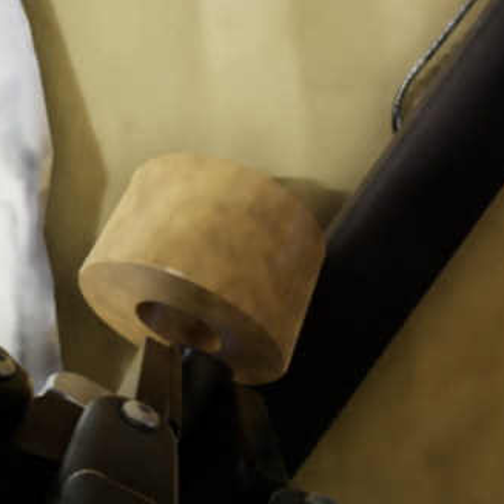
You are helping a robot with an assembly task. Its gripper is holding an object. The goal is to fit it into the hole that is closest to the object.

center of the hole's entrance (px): (177, 327)
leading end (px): (204, 355)
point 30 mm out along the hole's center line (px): (107, 480)
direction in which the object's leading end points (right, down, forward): [0.41, -0.80, 0.43]
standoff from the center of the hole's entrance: 1.9 mm
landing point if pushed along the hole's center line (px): (207, 347)
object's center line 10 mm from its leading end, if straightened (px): (184, 403)
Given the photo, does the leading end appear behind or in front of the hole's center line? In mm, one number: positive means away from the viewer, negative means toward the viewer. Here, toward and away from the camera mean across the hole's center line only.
2.7
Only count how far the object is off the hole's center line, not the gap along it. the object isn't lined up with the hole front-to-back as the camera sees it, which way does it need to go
forward, toward the camera
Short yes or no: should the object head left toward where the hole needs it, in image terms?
Yes
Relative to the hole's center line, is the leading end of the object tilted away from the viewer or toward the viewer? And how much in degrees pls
7° toward
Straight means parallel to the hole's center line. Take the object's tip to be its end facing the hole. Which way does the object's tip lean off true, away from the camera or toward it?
Toward
